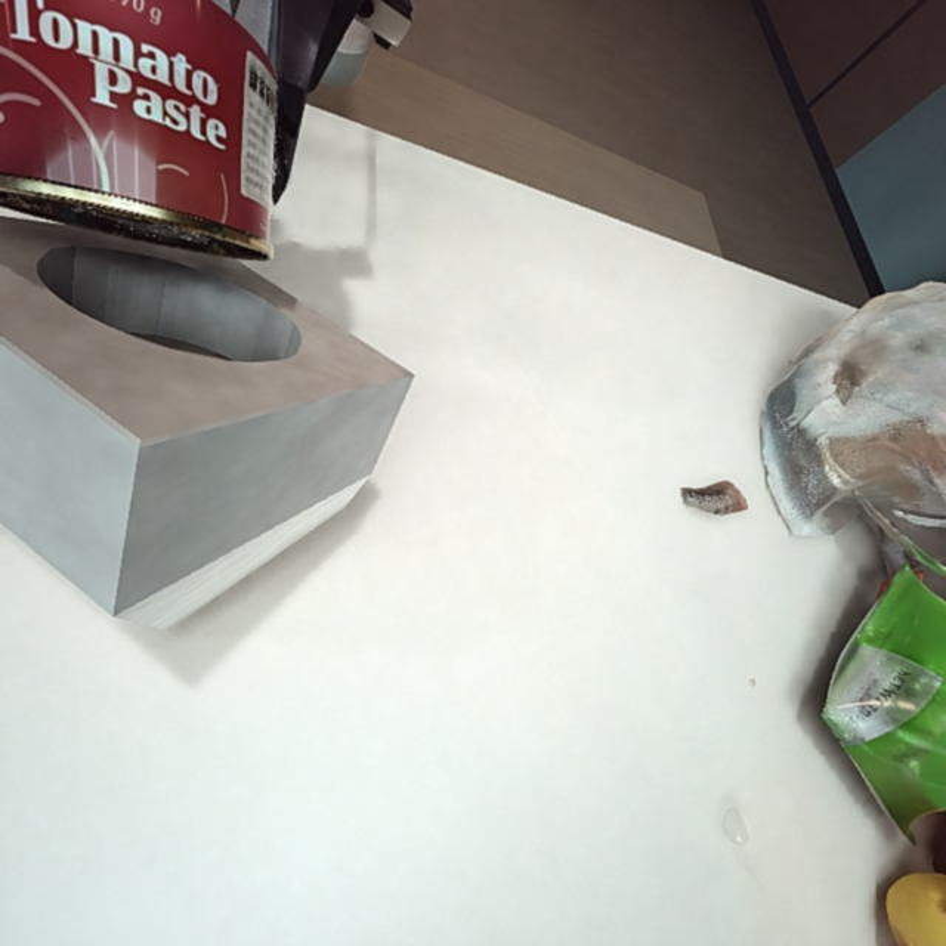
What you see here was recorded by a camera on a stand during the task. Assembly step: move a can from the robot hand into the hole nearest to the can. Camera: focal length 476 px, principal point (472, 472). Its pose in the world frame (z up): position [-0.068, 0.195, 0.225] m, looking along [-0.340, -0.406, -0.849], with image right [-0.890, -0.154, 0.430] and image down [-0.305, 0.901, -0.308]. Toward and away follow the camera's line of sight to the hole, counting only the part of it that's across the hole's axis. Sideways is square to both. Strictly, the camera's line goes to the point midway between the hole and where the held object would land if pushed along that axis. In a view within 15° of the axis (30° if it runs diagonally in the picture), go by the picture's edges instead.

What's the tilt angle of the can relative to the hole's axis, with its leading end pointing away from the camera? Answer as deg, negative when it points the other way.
-21
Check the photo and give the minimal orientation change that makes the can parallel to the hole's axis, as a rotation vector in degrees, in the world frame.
[-17, -11, -8]
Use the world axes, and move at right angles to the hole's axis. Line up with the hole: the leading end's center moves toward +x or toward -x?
-x
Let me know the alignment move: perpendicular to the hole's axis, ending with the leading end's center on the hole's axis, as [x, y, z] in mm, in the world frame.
[-9.4, -5.4, -3.9]
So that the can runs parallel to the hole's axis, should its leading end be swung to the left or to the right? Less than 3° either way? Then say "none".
Left
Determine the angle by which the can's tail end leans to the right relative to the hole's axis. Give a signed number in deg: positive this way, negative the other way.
-8
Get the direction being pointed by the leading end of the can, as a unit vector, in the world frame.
[-0.24, 0.78, -0.58]
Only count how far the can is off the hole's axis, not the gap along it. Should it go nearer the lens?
No
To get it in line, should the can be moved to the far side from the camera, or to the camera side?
To the far side from the camera, 3 mm.
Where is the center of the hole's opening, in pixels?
(186, 302)
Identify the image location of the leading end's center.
(138, 231)
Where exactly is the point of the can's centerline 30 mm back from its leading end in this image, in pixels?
(135, 71)
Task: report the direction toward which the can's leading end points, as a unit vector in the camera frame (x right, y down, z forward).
[-0.16, 0.95, 0.26]
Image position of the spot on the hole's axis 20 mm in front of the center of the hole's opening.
(200, 221)
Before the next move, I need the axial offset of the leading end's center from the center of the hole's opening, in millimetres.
14 mm
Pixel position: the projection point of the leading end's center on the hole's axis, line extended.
(196, 247)
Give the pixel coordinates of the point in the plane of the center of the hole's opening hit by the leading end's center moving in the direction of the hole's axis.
(131, 292)
